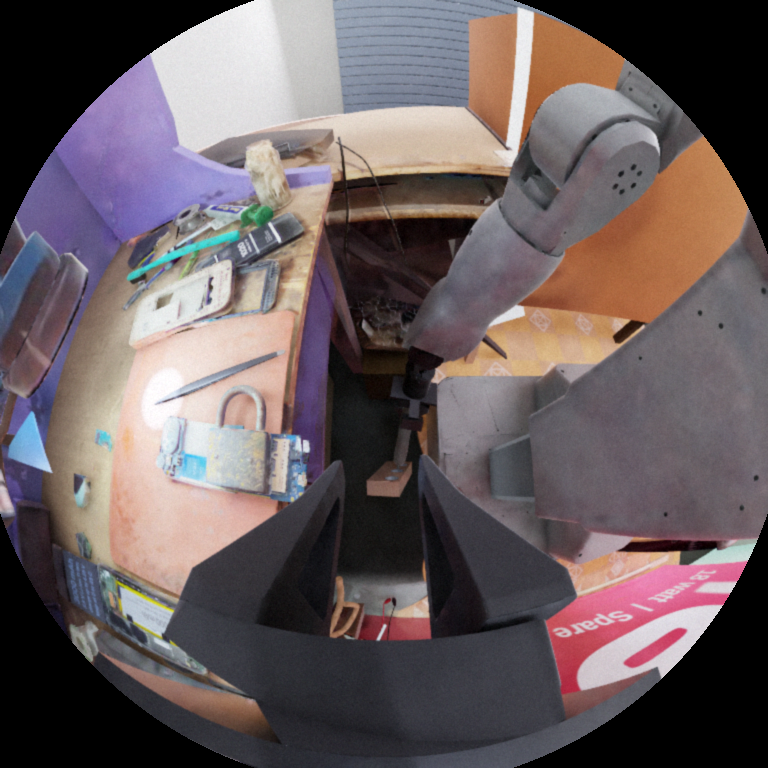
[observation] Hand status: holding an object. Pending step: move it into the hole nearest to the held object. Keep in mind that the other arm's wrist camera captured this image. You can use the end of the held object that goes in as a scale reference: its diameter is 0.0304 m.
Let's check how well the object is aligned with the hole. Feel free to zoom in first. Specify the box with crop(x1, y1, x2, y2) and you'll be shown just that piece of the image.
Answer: crop(350, 410, 450, 510)
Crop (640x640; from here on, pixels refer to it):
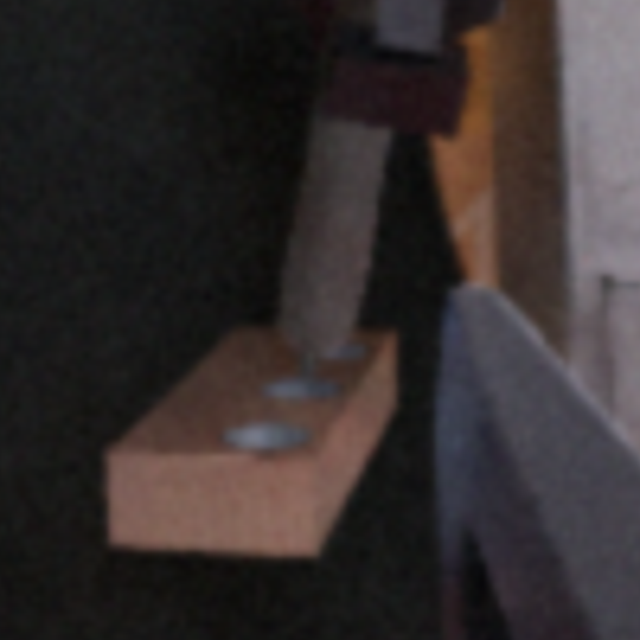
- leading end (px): (305, 378)
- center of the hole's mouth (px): (302, 389)
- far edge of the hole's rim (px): (302, 380)
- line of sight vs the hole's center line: 76 degrees
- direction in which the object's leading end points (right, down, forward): [-0.16, 0.98, 0.11]
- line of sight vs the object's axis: 67 degrees
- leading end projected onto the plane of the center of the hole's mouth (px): (305, 390)
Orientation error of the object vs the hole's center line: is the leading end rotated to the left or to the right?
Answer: left
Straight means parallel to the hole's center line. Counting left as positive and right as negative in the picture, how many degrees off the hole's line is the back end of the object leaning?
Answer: -11°
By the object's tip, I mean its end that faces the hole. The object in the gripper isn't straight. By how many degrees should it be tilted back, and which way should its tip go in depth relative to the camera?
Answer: 10°, tip toward the camera
